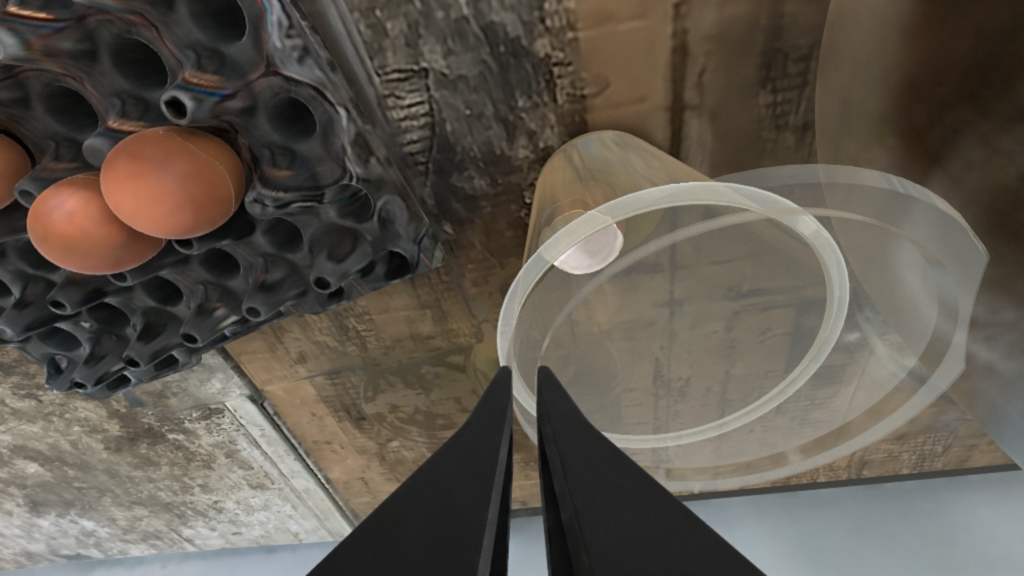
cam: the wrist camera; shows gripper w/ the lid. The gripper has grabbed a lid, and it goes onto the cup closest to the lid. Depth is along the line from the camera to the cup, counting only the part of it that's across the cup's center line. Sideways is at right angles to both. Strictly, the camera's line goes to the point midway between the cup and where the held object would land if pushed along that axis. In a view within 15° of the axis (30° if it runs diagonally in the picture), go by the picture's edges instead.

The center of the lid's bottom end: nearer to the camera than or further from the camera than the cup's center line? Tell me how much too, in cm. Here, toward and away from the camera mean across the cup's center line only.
nearer, 0.85 cm
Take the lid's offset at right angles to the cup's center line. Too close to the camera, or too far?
Too close.
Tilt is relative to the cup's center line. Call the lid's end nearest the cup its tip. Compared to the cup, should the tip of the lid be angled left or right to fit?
Left.
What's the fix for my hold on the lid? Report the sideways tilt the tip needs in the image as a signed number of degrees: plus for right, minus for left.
-2°
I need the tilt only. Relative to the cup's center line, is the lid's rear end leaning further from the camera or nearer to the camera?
further
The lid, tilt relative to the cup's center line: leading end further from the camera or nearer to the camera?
nearer
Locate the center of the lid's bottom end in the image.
(720, 370)
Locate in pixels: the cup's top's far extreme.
(712, 438)
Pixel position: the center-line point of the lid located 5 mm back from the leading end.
(728, 385)
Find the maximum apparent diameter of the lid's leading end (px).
489 px
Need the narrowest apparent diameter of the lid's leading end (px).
292 px
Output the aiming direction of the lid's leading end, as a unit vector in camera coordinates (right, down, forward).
[0.01, -0.63, 0.78]
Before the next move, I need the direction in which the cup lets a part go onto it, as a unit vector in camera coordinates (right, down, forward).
[0.01, -0.57, 0.82]
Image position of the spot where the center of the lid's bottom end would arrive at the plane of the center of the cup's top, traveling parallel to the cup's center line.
(692, 316)
